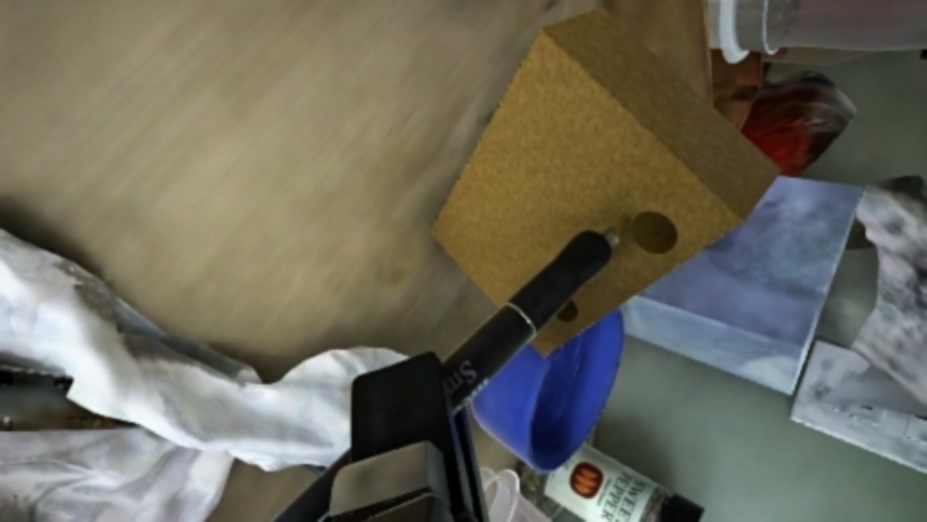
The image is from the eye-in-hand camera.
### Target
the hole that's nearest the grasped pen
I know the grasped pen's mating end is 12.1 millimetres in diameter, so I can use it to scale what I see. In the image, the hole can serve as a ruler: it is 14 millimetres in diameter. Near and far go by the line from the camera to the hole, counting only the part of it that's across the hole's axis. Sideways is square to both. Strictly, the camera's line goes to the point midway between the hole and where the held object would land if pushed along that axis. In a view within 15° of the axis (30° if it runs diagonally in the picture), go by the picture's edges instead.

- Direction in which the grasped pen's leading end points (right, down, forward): [0.72, -0.61, 0.34]
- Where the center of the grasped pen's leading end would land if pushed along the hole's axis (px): (635, 208)
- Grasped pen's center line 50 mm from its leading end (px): (509, 329)
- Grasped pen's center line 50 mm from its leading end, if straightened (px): (526, 307)

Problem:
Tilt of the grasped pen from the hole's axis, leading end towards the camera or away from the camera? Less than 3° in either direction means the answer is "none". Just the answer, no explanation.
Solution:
Towards

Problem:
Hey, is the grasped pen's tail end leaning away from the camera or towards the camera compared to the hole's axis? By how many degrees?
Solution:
Away, 16°

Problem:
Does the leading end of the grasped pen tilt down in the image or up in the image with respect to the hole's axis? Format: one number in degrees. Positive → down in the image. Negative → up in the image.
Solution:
0
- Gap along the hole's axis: 5.3 mm
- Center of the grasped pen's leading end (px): (627, 215)
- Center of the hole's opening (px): (653, 232)
